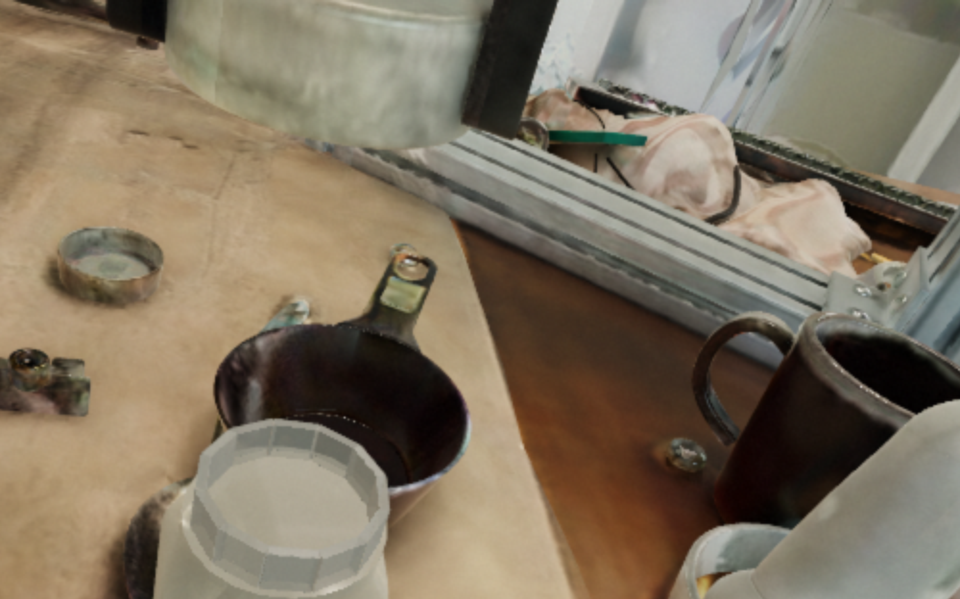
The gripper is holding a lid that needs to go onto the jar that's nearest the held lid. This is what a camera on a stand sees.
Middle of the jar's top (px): (295, 482)
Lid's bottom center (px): (324, 87)
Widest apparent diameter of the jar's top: 198 px
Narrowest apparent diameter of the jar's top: 136 px
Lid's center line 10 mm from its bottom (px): (338, 8)
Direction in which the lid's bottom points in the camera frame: [-0.23, 0.77, 0.59]
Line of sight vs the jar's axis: 46°
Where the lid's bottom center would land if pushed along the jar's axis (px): (253, 461)
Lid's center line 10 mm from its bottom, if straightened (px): (339, 8)

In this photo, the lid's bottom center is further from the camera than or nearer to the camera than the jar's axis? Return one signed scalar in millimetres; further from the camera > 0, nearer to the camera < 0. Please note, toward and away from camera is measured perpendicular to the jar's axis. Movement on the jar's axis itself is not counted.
+3.3

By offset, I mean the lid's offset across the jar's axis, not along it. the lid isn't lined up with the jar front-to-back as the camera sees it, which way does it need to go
forward, toward the camera

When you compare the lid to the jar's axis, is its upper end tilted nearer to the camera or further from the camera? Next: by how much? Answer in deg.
1° nearer

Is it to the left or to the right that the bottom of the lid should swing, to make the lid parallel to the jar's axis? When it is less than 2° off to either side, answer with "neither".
neither
